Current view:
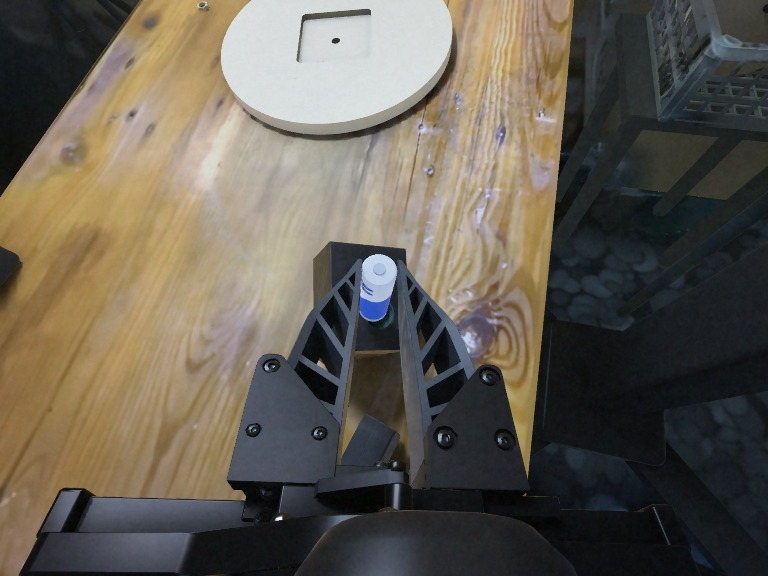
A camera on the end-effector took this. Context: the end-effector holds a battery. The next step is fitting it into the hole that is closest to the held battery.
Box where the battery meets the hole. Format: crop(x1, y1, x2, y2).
crop(340, 210, 490, 360)
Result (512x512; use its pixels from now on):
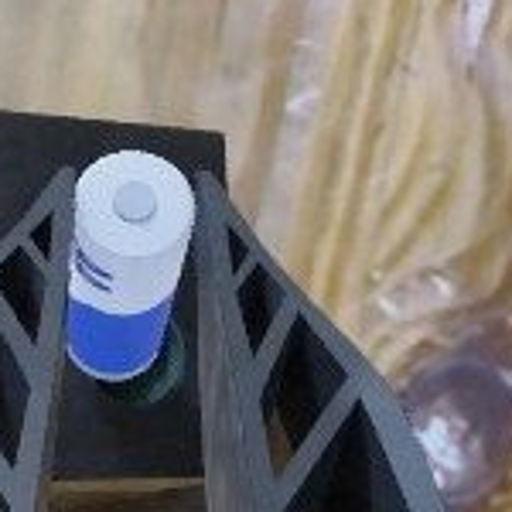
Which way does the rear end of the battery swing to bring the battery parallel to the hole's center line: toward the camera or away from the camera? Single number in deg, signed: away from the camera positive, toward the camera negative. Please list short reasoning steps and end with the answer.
Leading end at [112, 336]
30 mm back along its center line: [124, 263]
If it were straight, that would be at [202, 298]
The difference has a component of 51.3 px toward the camera
At about 6.85 px/mm, that's 51.3 / 6.85 = 7.5 mm
Its rear end leans asin(7.5 / 30) = 14° that way, so its leading end points away from the camera
Final answer: 14
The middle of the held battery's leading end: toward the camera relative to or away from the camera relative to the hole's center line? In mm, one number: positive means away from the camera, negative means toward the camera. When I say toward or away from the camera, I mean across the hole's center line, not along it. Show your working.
Leading end at [112, 336], hole at [134, 353]
Gap along the axis ≈ 6.3 mm
Pushed straight in, it lands at [97, 343]
Its miss has a component of 30.6 px toward the camera
Scale that way ≈ 5.88 px/mm
Offset = 30.6 / 5.88 = 5.2 mm
Final answer: -5.2
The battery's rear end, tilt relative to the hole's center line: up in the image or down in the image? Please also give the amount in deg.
up, 15 deg
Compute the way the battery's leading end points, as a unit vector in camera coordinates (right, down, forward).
[-0.08, 0.36, 0.93]
